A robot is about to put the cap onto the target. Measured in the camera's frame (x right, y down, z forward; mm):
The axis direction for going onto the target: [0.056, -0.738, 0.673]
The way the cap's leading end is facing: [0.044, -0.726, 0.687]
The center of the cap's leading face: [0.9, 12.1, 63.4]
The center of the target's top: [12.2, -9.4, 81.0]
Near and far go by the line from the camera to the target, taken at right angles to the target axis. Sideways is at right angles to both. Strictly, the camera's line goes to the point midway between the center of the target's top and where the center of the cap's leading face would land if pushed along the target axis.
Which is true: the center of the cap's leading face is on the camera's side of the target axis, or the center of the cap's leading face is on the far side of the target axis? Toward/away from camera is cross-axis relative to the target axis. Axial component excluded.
far side
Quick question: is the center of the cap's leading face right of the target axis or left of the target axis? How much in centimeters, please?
left, 1.0 cm
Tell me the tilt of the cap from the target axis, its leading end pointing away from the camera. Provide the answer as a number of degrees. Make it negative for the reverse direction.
+1
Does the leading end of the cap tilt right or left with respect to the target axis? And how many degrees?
left, 1 degree
